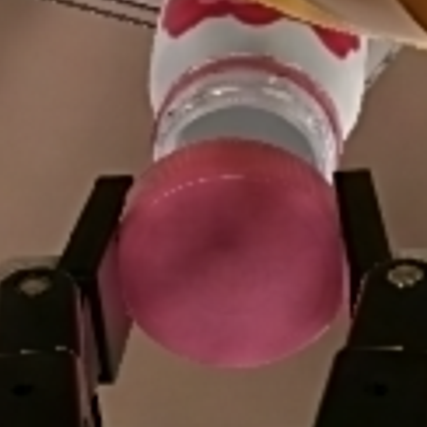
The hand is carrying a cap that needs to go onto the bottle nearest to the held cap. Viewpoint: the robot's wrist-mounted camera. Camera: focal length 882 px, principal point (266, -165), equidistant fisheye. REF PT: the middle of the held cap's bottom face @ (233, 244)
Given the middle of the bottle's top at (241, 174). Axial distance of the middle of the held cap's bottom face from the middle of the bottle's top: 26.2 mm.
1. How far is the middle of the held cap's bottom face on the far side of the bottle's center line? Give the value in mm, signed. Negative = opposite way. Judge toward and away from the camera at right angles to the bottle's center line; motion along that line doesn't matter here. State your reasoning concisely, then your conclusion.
Leading end at (233, 244), bottle at (241, 174)
Gap along the axis ≈ 26.2 mm
Pushed straight on, it lands at (243, 176)
Its miss has a component of 1.7 px away from the camera
Scale that way ≈ 4.28 px/mm
Offset = 1.7 / 4.28 = 0.4 mm
Answer: 0.4
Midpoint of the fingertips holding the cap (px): (236, 220)
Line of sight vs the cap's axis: 27°
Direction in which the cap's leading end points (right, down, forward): [0.01, -0.01, 1.00]
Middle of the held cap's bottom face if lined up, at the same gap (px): (231, 242)
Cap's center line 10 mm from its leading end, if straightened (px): (228, 275)
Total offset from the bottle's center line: 0.6 mm
